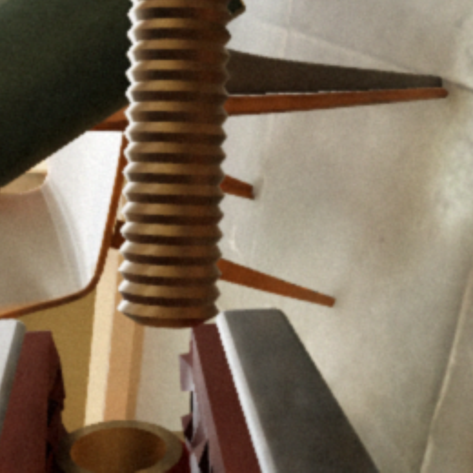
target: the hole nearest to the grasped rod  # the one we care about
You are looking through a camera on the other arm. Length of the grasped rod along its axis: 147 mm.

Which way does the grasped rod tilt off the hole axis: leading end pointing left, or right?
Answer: Left
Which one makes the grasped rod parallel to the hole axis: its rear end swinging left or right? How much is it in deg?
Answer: Left, 4°
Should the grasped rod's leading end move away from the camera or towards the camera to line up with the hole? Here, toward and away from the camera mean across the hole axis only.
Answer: Away
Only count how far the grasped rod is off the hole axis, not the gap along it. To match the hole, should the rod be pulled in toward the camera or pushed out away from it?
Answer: Pushed out
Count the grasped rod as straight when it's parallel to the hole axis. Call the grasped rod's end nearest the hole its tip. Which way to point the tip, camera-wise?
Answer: Away from the camera.
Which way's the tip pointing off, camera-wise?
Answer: Toward the camera.
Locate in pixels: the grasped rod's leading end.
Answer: (168, 323)
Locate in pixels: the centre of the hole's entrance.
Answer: (118, 449)
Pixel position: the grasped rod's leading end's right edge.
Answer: (219, 325)
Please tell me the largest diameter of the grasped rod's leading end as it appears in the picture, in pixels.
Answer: 103 px
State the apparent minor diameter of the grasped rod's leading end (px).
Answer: 16 px
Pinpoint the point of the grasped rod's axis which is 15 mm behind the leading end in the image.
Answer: (177, 79)
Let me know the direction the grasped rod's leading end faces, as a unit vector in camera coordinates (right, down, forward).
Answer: [-0.04, 1.00, 0.04]
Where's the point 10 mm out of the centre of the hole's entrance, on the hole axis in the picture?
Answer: (111, 311)
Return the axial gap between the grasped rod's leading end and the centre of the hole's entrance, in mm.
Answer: 10.4 mm
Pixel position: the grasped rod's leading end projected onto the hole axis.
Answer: (111, 305)
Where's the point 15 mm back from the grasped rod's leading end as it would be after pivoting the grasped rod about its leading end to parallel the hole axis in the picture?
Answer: (160, 79)
